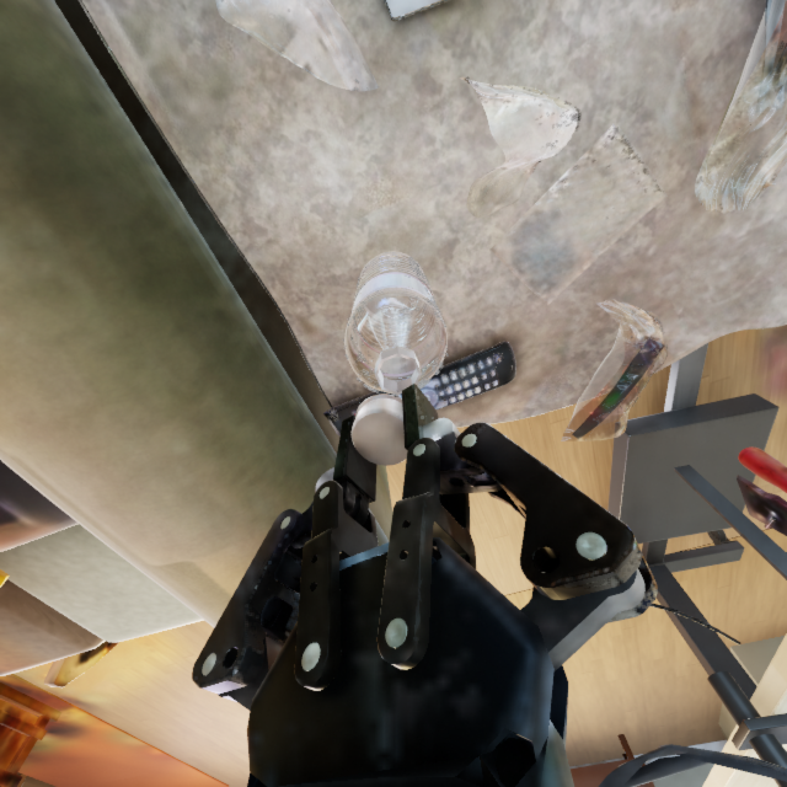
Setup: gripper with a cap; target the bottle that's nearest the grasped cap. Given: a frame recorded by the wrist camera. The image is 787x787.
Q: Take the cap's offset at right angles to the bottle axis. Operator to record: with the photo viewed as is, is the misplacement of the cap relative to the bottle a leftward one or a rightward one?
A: Leftward
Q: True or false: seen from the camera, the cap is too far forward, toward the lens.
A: False
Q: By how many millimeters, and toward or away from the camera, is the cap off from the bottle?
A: 6.0 mm away from the camera.
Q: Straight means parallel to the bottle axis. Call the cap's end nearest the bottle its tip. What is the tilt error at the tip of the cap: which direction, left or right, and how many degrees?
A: Right, 12°
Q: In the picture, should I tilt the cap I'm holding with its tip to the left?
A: Yes
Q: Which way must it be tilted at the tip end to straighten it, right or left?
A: left
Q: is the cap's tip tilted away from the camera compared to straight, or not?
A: yes
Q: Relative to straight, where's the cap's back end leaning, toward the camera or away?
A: It's leaning toward the camera.
